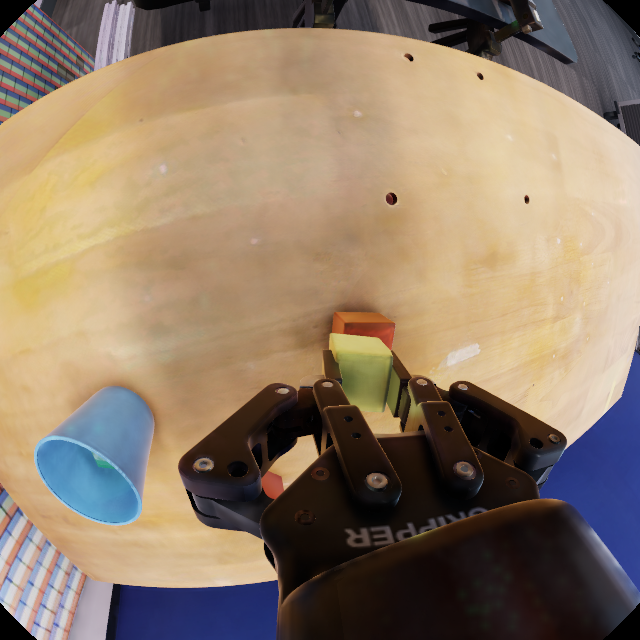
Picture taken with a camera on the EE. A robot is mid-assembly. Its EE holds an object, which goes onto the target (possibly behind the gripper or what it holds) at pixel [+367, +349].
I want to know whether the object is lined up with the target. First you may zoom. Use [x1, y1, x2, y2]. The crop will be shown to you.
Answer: [260, 210, 460, 410]
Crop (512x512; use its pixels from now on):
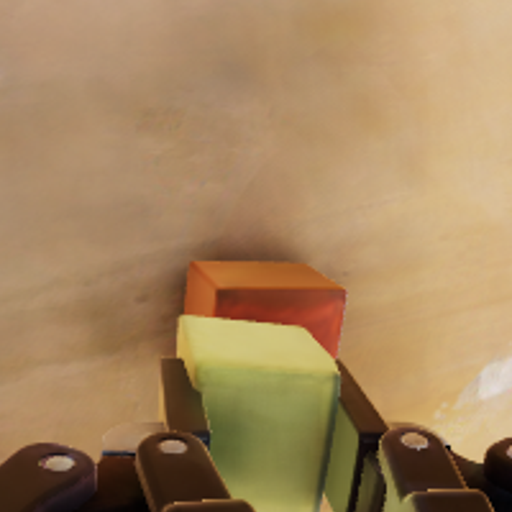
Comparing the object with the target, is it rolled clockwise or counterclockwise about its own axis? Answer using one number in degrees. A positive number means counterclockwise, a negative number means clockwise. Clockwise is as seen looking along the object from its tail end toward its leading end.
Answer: +1.6
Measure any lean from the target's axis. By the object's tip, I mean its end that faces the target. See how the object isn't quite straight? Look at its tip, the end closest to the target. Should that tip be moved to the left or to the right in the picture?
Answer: Left
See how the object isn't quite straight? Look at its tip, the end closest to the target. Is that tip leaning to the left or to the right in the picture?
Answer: Right
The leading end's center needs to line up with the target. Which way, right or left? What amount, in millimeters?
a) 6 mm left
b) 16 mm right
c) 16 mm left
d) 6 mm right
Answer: b
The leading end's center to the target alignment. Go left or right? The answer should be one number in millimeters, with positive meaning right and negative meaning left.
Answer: +16
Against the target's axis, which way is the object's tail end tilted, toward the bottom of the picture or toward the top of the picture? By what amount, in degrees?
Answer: 0.8° down
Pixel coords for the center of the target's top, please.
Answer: (276, 357)
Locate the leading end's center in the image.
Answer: (237, 385)
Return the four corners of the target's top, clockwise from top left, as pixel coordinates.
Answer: (215, 287), (349, 288), (329, 417), (201, 424)
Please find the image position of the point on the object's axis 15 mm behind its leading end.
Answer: (241, 414)
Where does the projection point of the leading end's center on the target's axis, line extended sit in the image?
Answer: (301, 381)
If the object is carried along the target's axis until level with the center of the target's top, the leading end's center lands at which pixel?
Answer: (216, 360)
